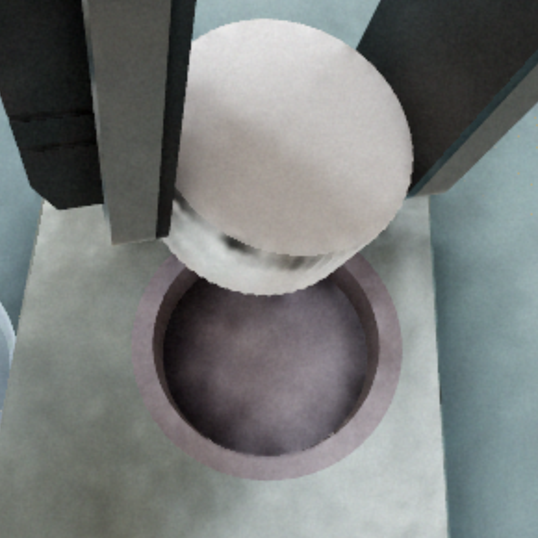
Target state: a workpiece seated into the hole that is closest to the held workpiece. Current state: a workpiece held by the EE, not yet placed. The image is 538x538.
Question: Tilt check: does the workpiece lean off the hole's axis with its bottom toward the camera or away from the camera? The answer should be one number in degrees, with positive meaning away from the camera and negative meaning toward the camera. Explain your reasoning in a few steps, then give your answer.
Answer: Bottom at (254, 191)
10 mm back along its center line: (274, 155)
If it were straight, that would be at (254, 152)
The difference has a component of 1.7 px toward the camera
At about 6.94 px/mm, that's 1.7 / 6.94 = 0.2 mm
Its upper end leans asin(0.2 / 10) = 1° that way, so its bottom points away from the camera
Answer: 1

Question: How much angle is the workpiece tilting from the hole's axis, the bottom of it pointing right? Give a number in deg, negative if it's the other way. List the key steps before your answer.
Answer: Bottom at (254, 191)
10 mm back along its center line: (274, 155)
If it were straight, that would be at (254, 152)
The difference has a component of 20.3 px right
At about 7.99 px/mm, that's 20.3 / 7.99 = 2.5 mm
Its upper end leans asin(2.5 / 10) = 14° that way, so its bottom points left
Answer: -14

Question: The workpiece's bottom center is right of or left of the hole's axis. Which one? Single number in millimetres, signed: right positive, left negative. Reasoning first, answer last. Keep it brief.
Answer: Bottom at (254, 191), hole at (263, 338)
Gap along the axis ≈ 15.3 mm
Pushed straight in, it lands at (255, 235)
Its miss has a component of 9.4 px left
Scale that way ≈ 6.04 px/mm
Offset = 9.4 / 6.04 = 1.6 mm
Answer: -1.6

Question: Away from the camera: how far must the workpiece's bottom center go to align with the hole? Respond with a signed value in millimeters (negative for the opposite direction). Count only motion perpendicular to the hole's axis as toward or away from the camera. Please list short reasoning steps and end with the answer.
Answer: Bottom at (254, 191), hole at (263, 338)
Gap along the axis ≈ 15.3 mm
Pushed straight in, it lands at (255, 235)
Its miss has a component of 103.1 px away from the camera
Scale that way ≈ 5.69 px/mm
Offset = 103.1 / 5.69 = 18.1 mm
Answer: -18.1
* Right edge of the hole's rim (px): (379, 340)
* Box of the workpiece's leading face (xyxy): [143, 96, 358, 297]
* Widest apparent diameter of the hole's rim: 227 px
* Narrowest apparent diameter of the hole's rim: 220 px
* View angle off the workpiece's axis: 31 degrees
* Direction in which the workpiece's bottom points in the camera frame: [-0.17, 0.27, 0.95]
